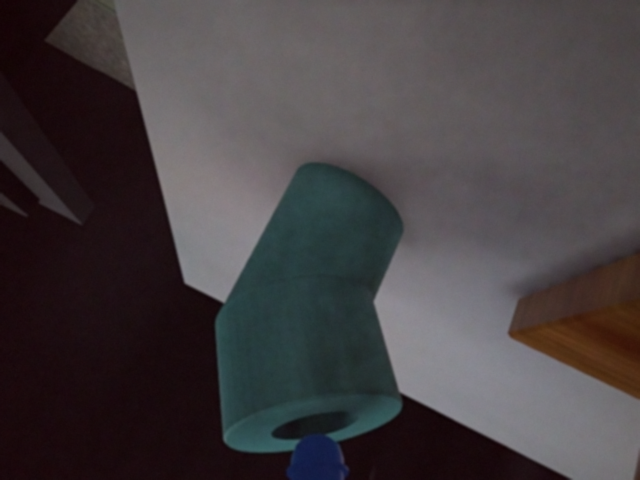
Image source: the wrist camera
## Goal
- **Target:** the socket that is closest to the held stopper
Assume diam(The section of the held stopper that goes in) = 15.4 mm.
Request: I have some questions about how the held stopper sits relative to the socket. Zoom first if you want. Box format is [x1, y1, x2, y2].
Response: [270, 330, 420, 480]
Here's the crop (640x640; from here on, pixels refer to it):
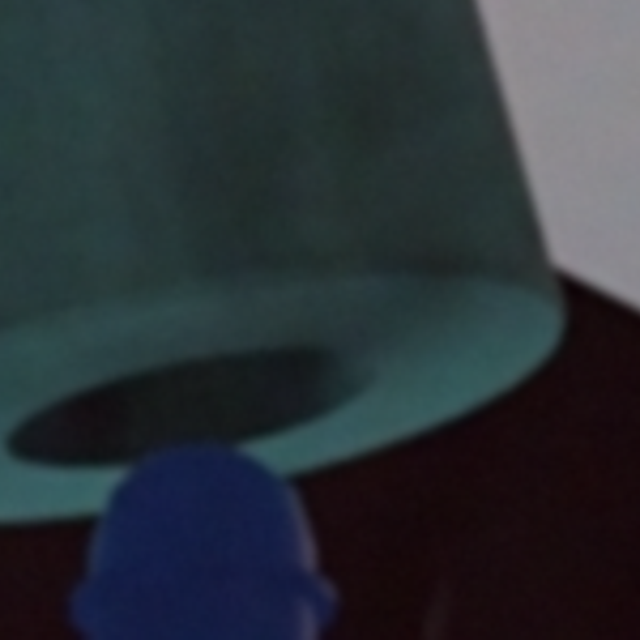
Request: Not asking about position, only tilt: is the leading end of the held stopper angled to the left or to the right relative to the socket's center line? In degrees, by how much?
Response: 9 deg right
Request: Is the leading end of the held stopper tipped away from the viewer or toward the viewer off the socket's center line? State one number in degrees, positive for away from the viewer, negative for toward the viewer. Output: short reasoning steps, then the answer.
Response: If it were straight, the held stopper would be seen about 78° from end-on
It's seen about 68° from end-on
Its tail end leans 78 - 68 = 10° toward the viewer, so its leading end points away from the viewer
So: 10
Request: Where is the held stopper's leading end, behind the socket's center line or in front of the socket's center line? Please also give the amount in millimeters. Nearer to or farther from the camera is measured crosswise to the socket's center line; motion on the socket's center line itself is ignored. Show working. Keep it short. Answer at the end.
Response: Leading end at (200, 472), socket at (194, 411)
Gap along the axis ≈ 3.0 mm
Pushed straight in, it lands at (189, 411)
Its miss has a component of 0.7 px toward the viewer
Scale that way ≈ 4.86 px/mm
Offset = 0.7 / 4.86 = 0.1 mm
So: 0.1 mm in front
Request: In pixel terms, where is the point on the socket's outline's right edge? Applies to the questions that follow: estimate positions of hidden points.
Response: (380, 372)
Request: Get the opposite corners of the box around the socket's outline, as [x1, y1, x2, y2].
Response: [4, 346, 380, 469]
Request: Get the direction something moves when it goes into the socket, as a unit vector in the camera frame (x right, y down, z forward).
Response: [-0.19, -0.81, 0.56]
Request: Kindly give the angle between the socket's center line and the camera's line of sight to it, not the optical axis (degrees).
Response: 76
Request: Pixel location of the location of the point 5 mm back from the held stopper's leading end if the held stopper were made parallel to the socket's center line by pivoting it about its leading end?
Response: (219, 576)
